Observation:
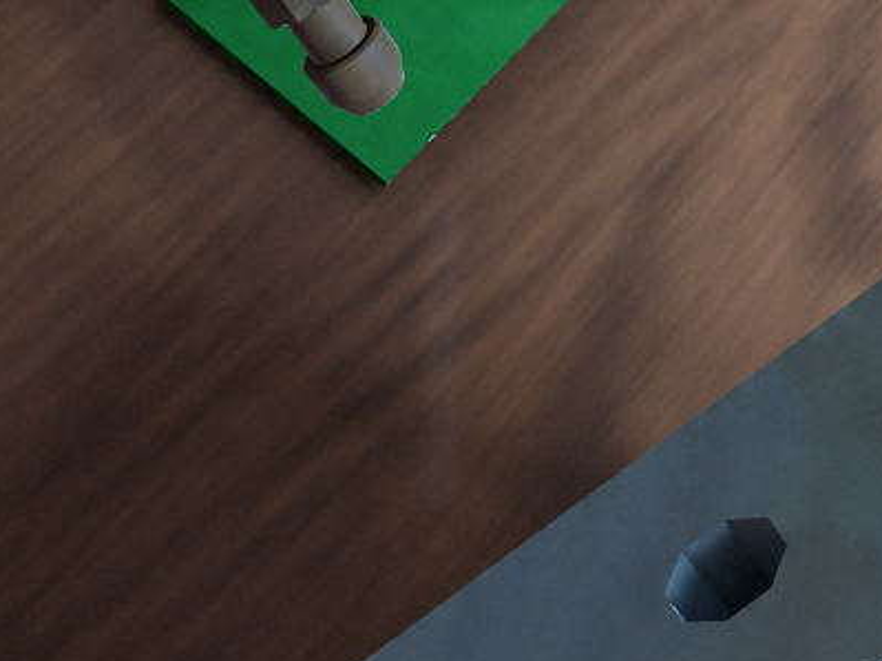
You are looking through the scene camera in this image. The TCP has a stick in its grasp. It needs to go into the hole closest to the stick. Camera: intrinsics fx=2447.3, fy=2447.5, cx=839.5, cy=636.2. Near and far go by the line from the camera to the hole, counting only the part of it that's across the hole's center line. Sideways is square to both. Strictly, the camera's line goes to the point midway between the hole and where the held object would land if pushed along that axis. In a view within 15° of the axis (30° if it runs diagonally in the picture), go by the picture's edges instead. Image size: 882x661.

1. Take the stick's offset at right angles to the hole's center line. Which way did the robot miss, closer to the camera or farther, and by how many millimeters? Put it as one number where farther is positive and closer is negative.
+2.3 mm

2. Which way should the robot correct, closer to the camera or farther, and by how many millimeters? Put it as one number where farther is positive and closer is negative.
-2.3 mm

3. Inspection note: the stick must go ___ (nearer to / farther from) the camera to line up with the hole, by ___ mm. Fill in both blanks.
Nearer to, 2.3 mm

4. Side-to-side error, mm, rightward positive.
1.9 mm
